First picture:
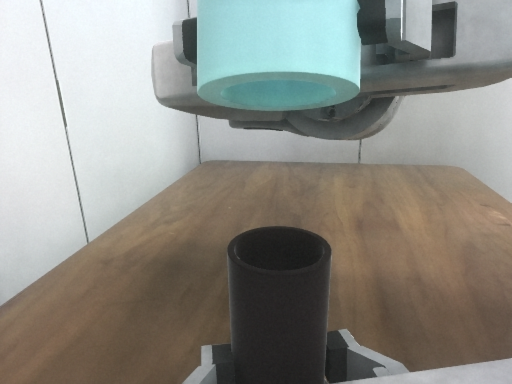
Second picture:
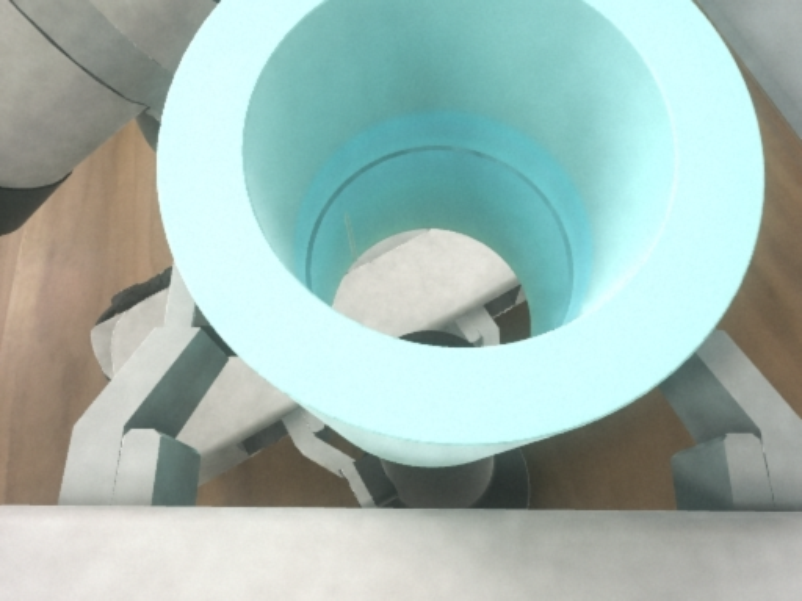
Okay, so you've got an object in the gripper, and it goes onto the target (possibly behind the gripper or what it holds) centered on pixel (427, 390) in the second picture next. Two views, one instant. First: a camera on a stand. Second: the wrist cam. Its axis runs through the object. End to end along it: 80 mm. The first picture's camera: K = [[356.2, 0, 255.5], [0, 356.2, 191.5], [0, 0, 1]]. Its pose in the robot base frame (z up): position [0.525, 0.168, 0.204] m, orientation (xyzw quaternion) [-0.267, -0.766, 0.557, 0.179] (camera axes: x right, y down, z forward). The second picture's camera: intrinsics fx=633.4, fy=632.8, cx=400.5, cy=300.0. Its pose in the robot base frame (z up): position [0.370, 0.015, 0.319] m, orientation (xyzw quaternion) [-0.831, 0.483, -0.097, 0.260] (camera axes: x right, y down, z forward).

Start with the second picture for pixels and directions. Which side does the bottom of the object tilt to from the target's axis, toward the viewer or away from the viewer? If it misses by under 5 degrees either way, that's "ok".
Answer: Away

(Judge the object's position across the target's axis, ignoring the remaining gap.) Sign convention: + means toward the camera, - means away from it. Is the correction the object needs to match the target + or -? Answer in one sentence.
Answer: The correction is -.

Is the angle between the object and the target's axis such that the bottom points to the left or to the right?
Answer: Left

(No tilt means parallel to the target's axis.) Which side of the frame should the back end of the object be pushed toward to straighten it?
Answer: Left
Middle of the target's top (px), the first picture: (279, 246)
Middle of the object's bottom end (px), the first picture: (277, 95)
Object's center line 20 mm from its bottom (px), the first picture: (277, 45)
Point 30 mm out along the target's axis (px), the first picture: (278, 178)
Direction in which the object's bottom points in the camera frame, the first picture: [0.00, 1.00, 0.04]
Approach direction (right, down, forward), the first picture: [0.02, 0.95, 0.32]
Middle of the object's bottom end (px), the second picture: (430, 322)
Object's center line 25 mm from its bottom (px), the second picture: (435, 289)
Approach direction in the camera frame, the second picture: [0.09, 0.52, 0.85]
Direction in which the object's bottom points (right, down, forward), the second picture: [0.01, 0.28, 0.96]
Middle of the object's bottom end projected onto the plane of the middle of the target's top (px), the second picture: (440, 420)
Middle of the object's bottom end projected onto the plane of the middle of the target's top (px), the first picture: (277, 235)

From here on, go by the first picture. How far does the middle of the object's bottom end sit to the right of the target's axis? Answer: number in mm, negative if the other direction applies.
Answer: -0.4
